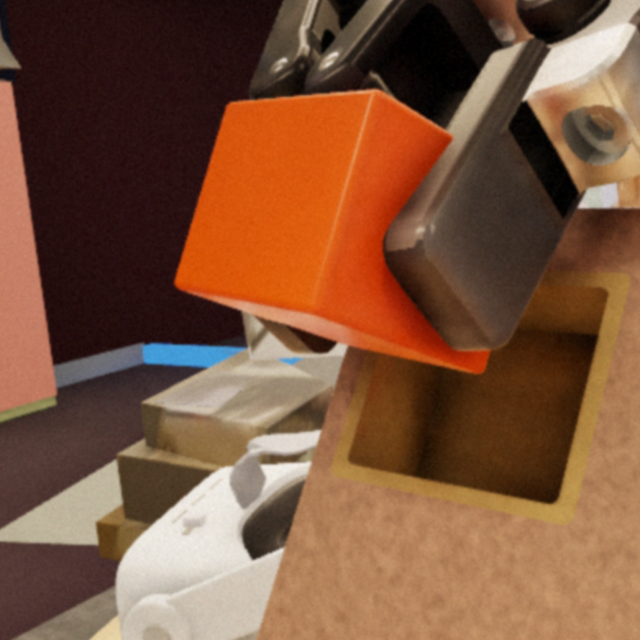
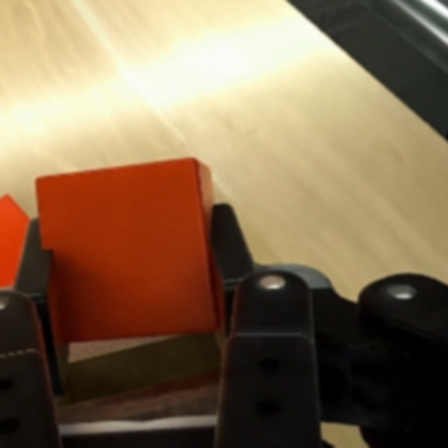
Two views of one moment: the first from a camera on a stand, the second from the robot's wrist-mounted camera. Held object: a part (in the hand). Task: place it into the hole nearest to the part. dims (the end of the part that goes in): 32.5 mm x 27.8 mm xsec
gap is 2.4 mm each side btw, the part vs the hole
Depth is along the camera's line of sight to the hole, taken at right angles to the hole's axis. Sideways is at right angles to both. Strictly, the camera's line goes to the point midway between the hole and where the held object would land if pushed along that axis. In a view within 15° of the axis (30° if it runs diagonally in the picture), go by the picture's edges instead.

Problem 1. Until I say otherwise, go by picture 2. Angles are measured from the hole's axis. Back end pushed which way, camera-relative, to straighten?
Toward the camera.
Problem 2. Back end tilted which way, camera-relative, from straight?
Away from the camera.
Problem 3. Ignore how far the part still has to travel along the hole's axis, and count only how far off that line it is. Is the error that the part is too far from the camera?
No
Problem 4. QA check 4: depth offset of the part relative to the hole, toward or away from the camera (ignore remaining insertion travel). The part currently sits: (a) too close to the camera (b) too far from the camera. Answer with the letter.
a
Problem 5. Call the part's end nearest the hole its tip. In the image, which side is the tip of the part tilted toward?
Left
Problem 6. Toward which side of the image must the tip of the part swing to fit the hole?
Right
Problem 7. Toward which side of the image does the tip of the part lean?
Left
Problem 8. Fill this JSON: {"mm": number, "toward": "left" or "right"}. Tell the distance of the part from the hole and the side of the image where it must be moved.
{"mm": 4.1, "toward": "left"}
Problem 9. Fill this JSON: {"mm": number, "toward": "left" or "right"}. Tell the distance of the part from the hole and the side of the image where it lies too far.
{"mm": 4.1, "toward": "right"}
